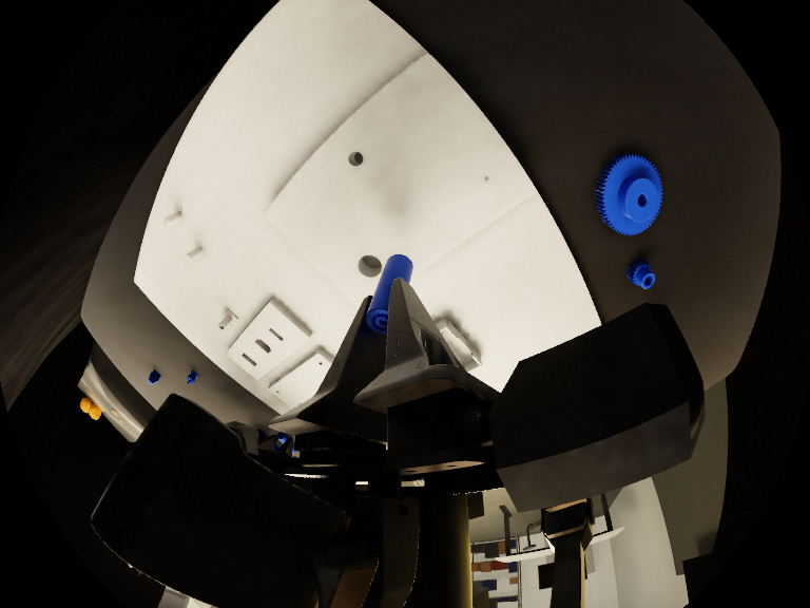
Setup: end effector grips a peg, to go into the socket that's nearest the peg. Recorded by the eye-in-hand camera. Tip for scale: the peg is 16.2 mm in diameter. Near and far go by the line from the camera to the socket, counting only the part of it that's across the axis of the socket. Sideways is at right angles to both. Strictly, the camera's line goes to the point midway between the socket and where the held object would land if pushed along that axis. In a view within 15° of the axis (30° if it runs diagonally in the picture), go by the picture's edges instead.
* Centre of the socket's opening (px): (369,266)
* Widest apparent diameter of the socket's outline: 24 px
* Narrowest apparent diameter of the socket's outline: 21 px
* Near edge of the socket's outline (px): (373,255)
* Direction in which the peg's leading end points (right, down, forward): [0.14, -0.63, 0.76]
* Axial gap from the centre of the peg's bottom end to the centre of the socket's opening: 22.8 mm
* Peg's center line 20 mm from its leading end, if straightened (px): (395,282)
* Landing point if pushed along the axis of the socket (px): (403,250)
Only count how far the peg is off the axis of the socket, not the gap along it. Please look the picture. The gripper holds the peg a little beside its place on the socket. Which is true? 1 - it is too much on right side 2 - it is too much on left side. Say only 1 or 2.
1
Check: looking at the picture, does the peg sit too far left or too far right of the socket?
Too far right
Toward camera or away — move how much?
19.8 mm away from the camera.
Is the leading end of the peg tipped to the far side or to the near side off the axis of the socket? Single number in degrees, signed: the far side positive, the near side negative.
-6
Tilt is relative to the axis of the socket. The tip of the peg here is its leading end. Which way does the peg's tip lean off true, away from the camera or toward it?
Toward
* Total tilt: 6°
